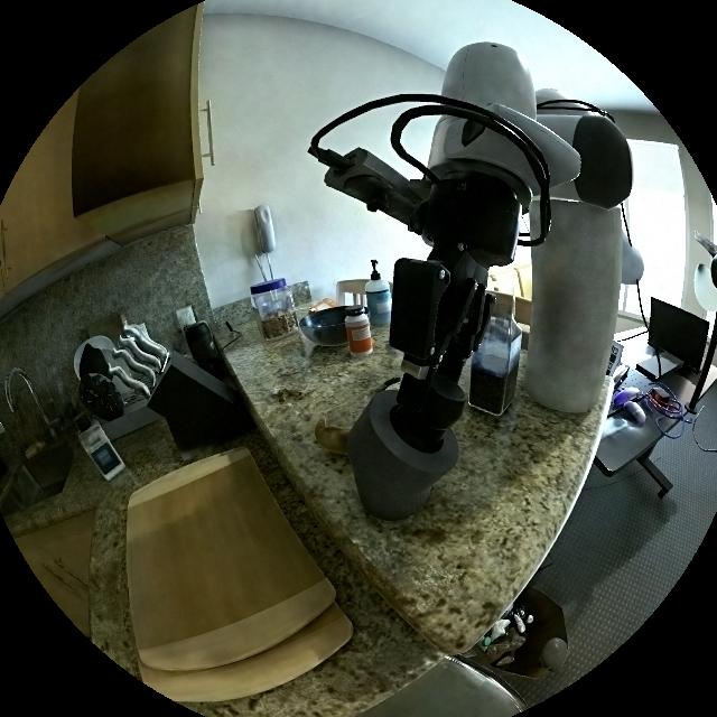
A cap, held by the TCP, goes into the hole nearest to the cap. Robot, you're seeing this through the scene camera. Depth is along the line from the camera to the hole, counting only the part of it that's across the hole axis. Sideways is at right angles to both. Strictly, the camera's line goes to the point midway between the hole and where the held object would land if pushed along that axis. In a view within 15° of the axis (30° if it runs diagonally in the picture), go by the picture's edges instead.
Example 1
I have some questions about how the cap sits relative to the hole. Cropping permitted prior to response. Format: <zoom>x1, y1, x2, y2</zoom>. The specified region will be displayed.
<zoom>350, 360, 470, 480</zoom>
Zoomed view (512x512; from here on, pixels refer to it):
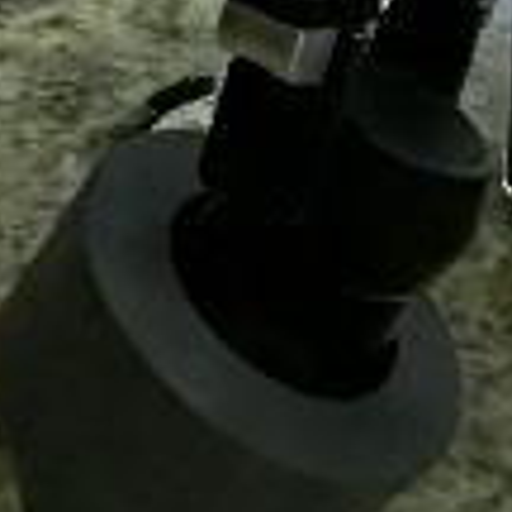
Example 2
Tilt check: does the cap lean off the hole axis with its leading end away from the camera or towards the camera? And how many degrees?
1 degree towards
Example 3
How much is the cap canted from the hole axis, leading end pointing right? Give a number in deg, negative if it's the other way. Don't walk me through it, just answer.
6
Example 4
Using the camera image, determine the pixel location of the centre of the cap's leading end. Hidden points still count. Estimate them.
[299, 271]
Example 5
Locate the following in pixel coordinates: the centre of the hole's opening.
[287, 288]
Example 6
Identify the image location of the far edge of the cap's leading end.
[335, 229]
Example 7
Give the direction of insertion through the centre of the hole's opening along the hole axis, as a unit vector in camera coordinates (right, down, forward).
[-0.44, 0.77, 0.47]
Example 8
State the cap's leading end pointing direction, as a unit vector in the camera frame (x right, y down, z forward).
[-0.36, 0.83, 0.41]
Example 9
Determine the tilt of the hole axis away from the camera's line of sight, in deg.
57
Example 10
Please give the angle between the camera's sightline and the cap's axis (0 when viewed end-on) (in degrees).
60
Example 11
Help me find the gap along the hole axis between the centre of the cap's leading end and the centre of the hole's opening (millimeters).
4
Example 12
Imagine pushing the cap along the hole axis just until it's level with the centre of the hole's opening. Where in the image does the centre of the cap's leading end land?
[290, 282]
